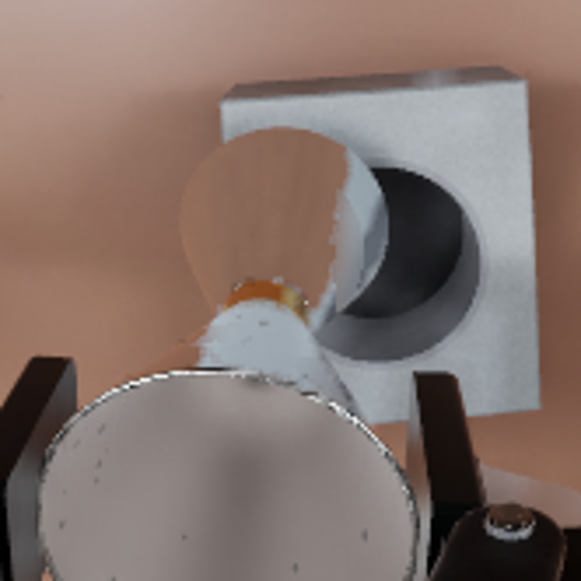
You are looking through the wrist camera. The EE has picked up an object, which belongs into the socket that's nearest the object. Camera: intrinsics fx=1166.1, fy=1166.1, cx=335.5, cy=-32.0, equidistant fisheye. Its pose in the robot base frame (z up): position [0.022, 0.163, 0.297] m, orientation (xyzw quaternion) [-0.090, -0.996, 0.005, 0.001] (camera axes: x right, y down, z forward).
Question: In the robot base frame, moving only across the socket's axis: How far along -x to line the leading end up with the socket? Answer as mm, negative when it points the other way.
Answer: +18

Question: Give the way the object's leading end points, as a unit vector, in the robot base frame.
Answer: [-0.04, -0.12, -0.99]

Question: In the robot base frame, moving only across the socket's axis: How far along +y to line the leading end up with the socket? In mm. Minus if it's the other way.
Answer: +15

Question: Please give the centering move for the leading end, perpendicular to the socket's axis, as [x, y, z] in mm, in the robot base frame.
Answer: [-18.3, 14.8, 0.0]

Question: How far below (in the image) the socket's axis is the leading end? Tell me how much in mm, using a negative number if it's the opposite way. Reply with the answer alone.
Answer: -11

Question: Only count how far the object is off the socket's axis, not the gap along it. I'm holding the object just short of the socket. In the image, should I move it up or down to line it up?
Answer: down

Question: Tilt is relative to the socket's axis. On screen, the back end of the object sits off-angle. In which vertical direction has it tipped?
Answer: Down

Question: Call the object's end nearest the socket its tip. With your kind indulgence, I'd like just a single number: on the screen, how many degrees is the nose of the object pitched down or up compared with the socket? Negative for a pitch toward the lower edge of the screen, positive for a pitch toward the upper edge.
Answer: +7.4°

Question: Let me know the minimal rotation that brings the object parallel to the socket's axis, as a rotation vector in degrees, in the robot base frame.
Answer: [7, -3, 0]

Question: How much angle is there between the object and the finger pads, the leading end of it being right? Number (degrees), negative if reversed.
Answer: +1.0

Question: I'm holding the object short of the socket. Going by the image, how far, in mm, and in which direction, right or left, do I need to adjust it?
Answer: 21 mm, right

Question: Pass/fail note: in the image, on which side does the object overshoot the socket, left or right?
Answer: Left
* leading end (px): x=283, y=227
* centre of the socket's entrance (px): x=379, y=266
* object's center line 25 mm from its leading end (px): x=275, y=270
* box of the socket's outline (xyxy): [277, 167, 480, 362]
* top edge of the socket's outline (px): x=379, y=166
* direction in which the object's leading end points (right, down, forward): [0.02, -0.12, 0.99]
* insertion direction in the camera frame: [0.00, 0.01, 1.00]
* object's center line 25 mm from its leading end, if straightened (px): x=278, y=254
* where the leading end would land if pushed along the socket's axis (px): x=285, y=217
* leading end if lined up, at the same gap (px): x=381, y=277
